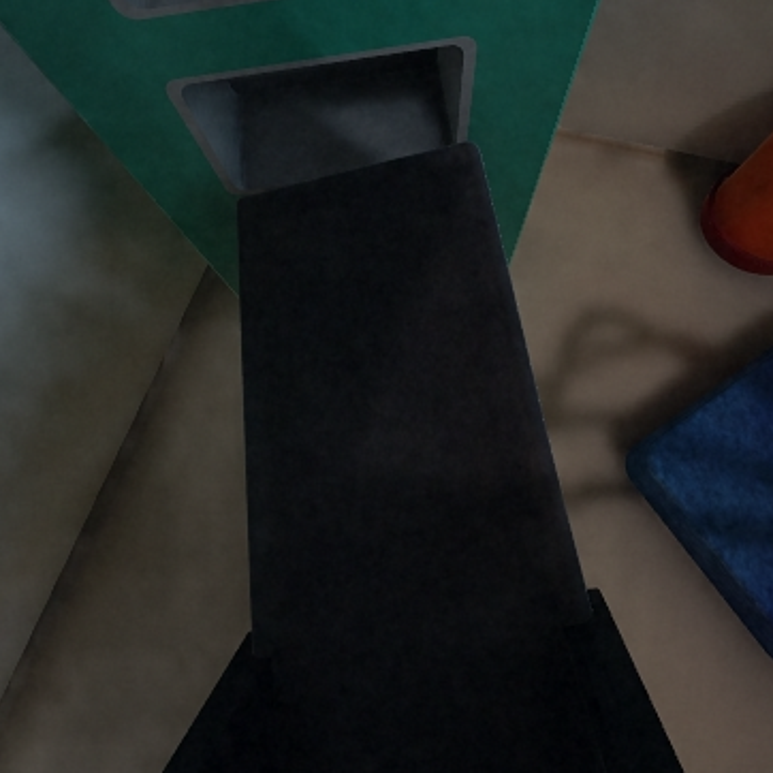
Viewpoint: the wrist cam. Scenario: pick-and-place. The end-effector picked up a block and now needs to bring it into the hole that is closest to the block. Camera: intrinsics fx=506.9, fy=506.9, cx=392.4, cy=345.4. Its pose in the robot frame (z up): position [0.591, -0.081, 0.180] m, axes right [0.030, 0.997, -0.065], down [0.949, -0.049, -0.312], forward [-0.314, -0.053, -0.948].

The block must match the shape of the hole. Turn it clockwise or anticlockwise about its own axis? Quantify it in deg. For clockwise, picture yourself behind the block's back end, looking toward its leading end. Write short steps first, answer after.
Across its leading end, its midline runs from (264, 230) to (479, 178)
Matched to the hole, that would run from (258, 221) to (478, 188)
So it's rolled about 8° anticlockwise
Answer: 8° clockwise
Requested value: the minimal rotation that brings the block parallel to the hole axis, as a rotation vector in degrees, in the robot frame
[0, 1, -1]
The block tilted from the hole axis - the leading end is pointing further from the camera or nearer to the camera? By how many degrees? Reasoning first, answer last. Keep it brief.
If it were straight, the block would be seen about 56° from end-on
It's seen about 55° from end-on
Its back end leans 56 - 55 = 1° nearer to the camera, so its leading end points further from the camera
Answer: 1° further
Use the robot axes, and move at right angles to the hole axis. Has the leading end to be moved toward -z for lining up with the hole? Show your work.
Move to the right ≈ -5.2 mm, along [-0.09, 0.99, -0.07]
Move further from the camera ≈ -11.4 mm, along [0.01, -0.07, -1.00]
z: -5.2 × -0.07 + -11.4 × -1.0 = 11.8 mm
Answer: No
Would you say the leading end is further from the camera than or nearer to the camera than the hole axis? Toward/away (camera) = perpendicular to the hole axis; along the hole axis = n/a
Further
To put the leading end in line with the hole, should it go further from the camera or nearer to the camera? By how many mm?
11.4 mm nearer
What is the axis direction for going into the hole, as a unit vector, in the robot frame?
[-1.00, -0.09, 0.00]
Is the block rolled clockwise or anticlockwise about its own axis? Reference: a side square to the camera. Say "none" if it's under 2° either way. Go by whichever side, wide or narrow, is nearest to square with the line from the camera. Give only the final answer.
Anticlockwise
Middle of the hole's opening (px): (334, 128)
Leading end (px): (368, 205)
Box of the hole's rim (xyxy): [175, 42, 465, 191]
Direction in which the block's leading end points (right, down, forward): [-0.13, -0.94, 0.33]
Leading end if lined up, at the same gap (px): (339, 173)
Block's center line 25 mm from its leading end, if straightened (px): (381, 310)
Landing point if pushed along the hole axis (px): (363, 162)
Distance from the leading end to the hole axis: 12.6 mm
